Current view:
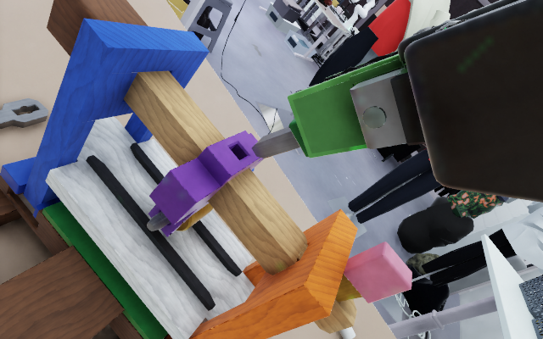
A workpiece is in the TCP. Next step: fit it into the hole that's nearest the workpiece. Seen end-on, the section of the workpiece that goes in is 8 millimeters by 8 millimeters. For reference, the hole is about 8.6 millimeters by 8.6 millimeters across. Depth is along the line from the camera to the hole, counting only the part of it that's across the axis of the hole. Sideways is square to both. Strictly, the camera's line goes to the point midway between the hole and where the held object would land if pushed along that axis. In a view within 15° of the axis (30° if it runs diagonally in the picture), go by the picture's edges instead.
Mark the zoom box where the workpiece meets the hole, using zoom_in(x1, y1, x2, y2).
zoom_in(200, 100, 330, 230)
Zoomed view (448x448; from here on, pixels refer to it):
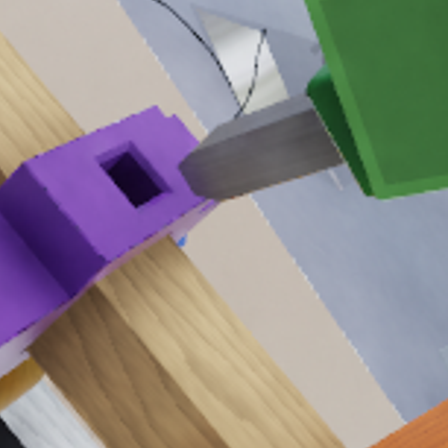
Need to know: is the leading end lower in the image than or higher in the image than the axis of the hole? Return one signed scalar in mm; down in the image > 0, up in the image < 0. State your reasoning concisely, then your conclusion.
Leading end at [194, 172], hole at [134, 175]
Gap along the axis ≈ 11.7 mm
Pushed straight in, it lands at [144, 219]
Its miss has a component of 38.4 px down in the image
Scale that way ≈ 6.85 px/mm
Offset = 38.4 / 6.85 = 5.6 mm
So: 5.6
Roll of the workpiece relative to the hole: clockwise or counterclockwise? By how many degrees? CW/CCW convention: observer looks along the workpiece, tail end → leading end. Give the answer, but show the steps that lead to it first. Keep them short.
Across its leading end, its midline runs from [182, 154] to [205, 189]
Matched to the hole, that would run from [185, 152] to [202, 191]
So it's rolled about 11° counterclockwise
So: counterclockwise, 11 degrees
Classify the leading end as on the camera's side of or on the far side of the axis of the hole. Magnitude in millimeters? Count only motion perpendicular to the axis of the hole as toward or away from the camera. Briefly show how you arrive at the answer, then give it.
Leading end at [194, 172], hole at [134, 175]
Gap along the axis ≈ 11.7 mm
Pushed straight in, it lands at [144, 219]
Its miss has a component of 24.1 px towards the camera
Scale that way ≈ 3.93 px/mm
Offset = 24.1 / 3.93 = 6.1 mm
So: camera's side, 6.1 mm
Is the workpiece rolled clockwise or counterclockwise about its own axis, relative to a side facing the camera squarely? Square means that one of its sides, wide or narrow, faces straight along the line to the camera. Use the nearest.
counterclockwise
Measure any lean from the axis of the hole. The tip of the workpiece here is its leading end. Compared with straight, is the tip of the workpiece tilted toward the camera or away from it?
The tip is tilted 14° away from the camera.
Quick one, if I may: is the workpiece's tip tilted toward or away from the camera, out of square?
Away
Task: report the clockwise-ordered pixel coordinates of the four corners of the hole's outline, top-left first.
[97, 160], [131, 144], [170, 190], [138, 209]
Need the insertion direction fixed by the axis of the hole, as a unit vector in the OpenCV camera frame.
[-0.64, 0.55, 0.54]
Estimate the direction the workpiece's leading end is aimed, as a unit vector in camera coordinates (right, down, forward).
[-0.73, 0.19, 0.66]
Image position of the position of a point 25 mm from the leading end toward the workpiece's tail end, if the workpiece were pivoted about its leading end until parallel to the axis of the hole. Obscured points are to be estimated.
[316, 54]
